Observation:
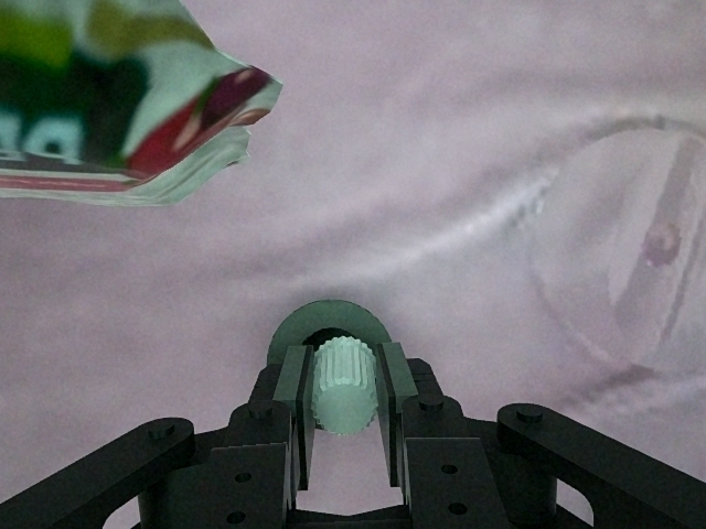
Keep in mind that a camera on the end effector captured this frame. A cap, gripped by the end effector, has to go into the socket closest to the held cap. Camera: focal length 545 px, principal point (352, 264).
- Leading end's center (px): (344, 365)
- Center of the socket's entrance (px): (331, 364)
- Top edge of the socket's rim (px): (331, 327)
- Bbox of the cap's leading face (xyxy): [311, 335, 376, 394]
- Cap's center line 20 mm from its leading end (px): (344, 402)
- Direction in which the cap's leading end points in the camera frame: [-0.02, -0.28, 0.96]
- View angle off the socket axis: 4°
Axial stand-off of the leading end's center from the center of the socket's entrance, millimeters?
Unclear from nearly end-on: roughly 1 to 18 mm. A side view would settle it.
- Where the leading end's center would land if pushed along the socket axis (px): (343, 364)
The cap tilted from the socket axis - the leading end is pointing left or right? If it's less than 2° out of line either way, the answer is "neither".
neither
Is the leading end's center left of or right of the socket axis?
Right
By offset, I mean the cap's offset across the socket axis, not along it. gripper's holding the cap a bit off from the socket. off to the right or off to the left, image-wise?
to the right
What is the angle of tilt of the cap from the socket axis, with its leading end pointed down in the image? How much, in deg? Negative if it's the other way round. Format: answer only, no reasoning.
-23
